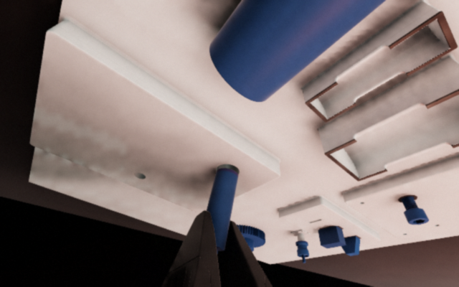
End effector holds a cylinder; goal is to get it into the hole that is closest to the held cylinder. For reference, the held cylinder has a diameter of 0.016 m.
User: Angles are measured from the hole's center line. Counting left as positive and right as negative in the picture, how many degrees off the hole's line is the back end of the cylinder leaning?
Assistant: 5°
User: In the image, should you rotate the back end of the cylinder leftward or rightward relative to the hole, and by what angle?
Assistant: Rightward, 5°
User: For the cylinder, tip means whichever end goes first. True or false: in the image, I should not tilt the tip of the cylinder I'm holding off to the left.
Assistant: False
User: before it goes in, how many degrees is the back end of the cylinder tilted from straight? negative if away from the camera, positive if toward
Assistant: -8°
